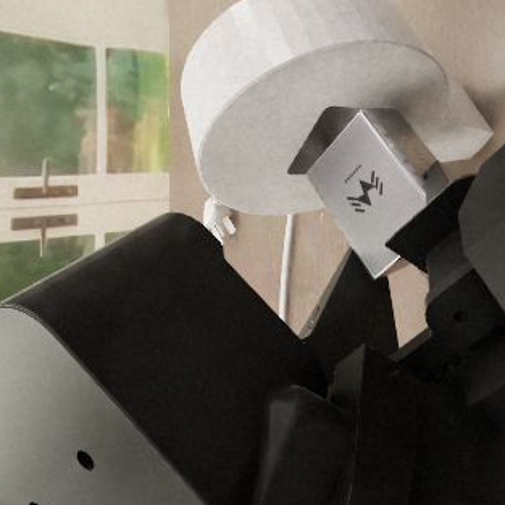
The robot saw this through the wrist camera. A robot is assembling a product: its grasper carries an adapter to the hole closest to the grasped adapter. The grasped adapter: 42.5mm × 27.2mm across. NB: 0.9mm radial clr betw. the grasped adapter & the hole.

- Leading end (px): [351, 141]
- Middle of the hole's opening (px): [333, 143]
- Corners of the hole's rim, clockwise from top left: [326, 105], [384, 110], [339, 173], [284, 175]
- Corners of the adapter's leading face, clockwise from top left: [362, 105], [399, 108], [342, 171], [301, 176]
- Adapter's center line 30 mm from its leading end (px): [392, 198]
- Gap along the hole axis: 5 mm
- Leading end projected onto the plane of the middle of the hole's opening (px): [347, 133]
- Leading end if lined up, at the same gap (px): [337, 152]
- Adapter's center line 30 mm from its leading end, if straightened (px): [379, 201]

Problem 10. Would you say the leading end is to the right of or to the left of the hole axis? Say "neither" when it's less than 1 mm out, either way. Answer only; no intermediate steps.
Right

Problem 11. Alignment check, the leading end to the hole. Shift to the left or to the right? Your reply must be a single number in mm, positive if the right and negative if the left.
-7

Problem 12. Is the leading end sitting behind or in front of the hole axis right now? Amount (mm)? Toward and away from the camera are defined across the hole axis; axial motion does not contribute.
In front, 3 mm

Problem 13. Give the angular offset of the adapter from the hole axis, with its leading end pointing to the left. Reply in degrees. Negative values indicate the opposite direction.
10

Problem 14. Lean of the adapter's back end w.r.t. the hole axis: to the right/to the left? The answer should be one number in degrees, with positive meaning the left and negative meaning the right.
-10

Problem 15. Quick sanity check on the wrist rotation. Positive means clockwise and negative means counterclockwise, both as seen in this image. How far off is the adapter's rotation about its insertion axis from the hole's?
12°

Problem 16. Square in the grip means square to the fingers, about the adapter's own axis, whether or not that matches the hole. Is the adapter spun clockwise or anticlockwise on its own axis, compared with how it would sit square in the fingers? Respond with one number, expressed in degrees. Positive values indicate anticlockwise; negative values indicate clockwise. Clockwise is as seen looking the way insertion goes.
1

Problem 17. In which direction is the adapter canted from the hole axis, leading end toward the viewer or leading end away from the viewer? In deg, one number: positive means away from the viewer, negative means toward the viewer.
-10
